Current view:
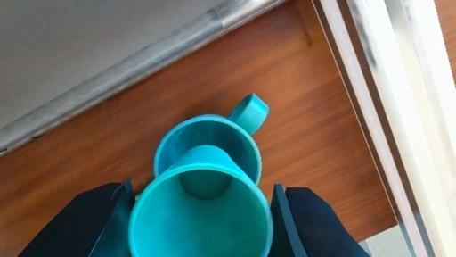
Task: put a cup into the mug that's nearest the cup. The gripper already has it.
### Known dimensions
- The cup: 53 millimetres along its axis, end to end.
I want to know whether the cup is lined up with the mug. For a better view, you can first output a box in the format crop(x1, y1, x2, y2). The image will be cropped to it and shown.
crop(110, 47, 320, 257)
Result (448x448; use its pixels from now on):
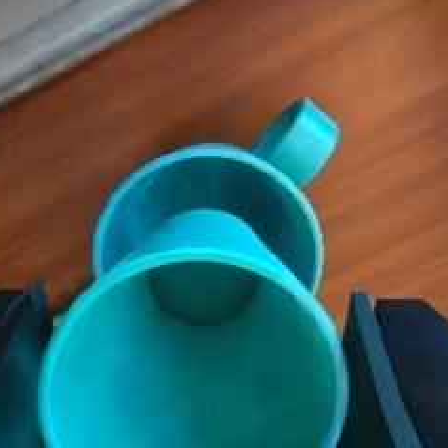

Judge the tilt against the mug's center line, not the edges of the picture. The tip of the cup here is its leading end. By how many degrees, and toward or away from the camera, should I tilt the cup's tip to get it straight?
7 degrees, toward the camera.

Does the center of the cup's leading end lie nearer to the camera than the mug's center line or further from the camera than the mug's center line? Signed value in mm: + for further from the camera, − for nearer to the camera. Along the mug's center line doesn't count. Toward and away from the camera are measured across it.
0

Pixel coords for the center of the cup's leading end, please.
(204, 268)

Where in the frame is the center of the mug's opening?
(209, 262)

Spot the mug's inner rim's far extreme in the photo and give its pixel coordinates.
(201, 356)

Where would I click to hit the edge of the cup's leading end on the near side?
(209, 207)

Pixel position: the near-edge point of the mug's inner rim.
(217, 157)

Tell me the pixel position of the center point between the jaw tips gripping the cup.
(200, 332)

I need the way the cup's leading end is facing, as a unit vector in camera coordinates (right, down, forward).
[-0.08, -0.14, 0.99]

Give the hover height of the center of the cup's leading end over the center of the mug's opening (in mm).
5 mm

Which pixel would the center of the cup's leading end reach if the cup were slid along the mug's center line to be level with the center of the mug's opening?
(205, 260)
